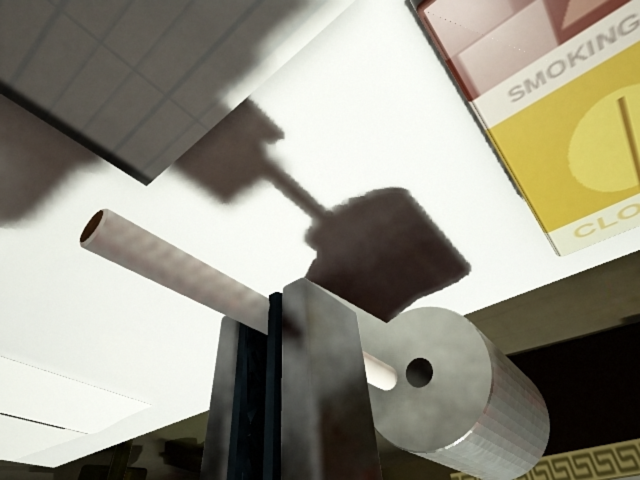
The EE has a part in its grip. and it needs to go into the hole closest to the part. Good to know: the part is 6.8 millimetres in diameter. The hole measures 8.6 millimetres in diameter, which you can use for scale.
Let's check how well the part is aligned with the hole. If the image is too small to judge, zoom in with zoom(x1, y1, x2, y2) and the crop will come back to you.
zoom(340, 340, 450, 450)
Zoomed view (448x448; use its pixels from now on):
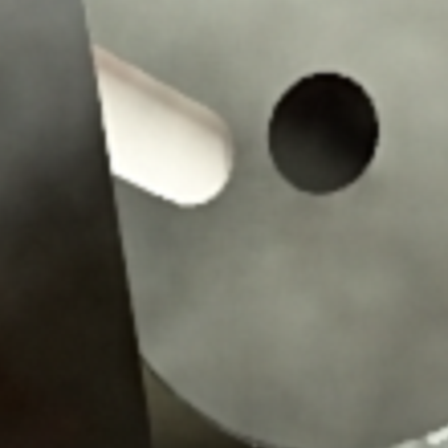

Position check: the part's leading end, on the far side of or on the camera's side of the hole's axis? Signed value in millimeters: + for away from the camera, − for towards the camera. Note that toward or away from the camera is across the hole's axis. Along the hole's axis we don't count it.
5

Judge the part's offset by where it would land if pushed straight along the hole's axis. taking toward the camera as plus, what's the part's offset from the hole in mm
-5 mm

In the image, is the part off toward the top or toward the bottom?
Bottom

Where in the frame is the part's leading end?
[194, 156]

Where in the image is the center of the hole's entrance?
[322, 132]

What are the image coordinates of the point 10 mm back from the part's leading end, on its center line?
[119, 118]

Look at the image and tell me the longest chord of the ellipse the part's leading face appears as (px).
99 px

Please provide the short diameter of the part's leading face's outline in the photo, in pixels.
83 px

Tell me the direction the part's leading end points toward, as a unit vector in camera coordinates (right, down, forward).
[0.61, 0.48, 0.63]

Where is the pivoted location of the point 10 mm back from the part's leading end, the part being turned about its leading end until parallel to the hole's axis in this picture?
[117, 113]

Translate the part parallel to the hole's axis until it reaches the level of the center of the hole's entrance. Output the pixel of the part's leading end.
[234, 179]
